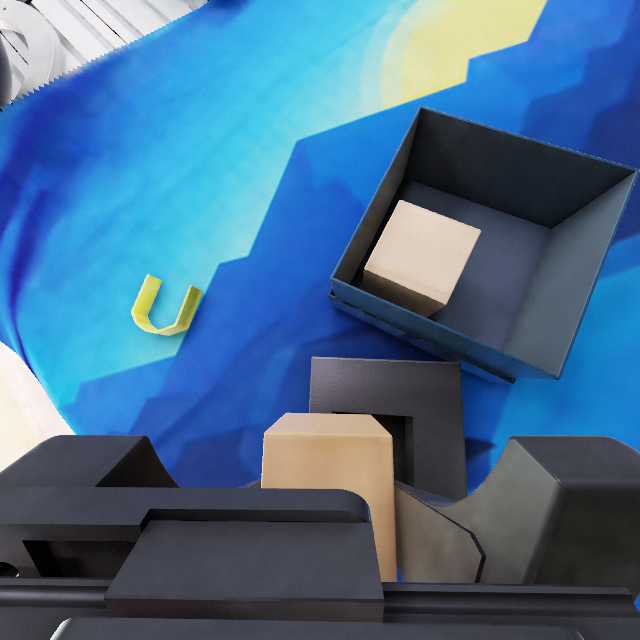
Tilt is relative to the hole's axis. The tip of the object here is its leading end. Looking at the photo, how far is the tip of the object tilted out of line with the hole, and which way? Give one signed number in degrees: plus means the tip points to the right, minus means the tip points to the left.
-5°
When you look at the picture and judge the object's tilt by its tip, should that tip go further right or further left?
The tip should go further right.
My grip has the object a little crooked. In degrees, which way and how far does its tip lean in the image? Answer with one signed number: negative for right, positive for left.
5°
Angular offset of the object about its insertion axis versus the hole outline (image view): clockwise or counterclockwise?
counterclockwise
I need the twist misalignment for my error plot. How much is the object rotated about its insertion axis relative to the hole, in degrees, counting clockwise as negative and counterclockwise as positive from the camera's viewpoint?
2°
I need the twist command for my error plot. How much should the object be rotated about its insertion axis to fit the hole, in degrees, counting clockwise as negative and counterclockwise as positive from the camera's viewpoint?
-2°
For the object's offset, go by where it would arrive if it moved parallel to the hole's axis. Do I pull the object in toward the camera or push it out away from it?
Push it out away from the camera, 4.3 mm.
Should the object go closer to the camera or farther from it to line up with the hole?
Farther
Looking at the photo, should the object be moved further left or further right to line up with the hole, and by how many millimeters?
Further right, 30.0 mm
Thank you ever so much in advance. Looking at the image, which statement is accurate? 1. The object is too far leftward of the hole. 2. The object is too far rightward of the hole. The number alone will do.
1
